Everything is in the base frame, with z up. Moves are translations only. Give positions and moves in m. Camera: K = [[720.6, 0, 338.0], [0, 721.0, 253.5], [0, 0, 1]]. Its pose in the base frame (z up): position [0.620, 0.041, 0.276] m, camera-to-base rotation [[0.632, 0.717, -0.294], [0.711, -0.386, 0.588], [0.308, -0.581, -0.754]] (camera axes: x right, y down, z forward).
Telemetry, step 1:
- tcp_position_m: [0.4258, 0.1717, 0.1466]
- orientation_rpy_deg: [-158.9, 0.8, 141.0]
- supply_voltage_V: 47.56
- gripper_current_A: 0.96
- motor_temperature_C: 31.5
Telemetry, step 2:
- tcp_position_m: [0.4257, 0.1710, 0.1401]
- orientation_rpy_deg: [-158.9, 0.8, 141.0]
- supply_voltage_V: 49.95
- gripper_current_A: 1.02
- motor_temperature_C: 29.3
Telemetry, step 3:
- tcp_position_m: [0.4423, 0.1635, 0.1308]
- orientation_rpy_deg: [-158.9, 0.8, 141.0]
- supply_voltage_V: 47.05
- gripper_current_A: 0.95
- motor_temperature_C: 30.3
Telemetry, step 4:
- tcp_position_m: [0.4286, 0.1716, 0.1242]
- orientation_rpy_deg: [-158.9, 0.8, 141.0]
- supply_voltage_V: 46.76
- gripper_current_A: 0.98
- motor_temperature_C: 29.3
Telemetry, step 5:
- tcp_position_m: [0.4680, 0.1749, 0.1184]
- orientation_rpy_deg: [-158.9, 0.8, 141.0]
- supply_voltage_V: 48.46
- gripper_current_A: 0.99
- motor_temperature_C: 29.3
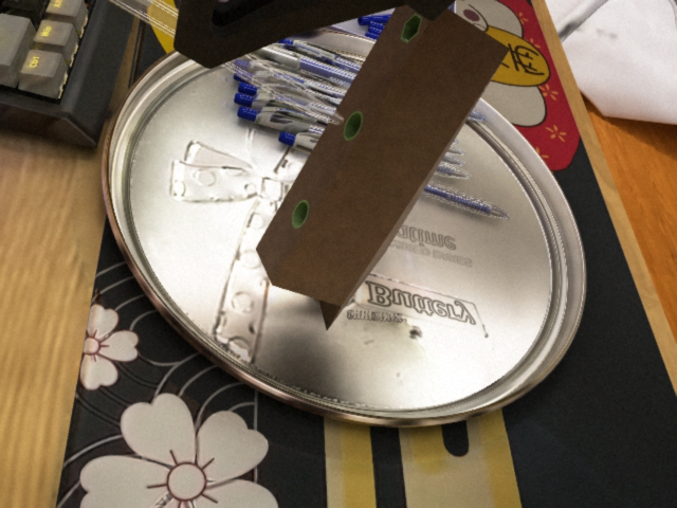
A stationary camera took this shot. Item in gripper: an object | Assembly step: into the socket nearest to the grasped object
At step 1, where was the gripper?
[0.4258, 0.1717, 0.1466]

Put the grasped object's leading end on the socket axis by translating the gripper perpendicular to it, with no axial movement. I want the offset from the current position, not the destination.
[-0.0020, 0.0010, -0.0010]

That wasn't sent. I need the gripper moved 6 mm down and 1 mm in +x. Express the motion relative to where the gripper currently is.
[0.0010, 0.0000, -0.0060]
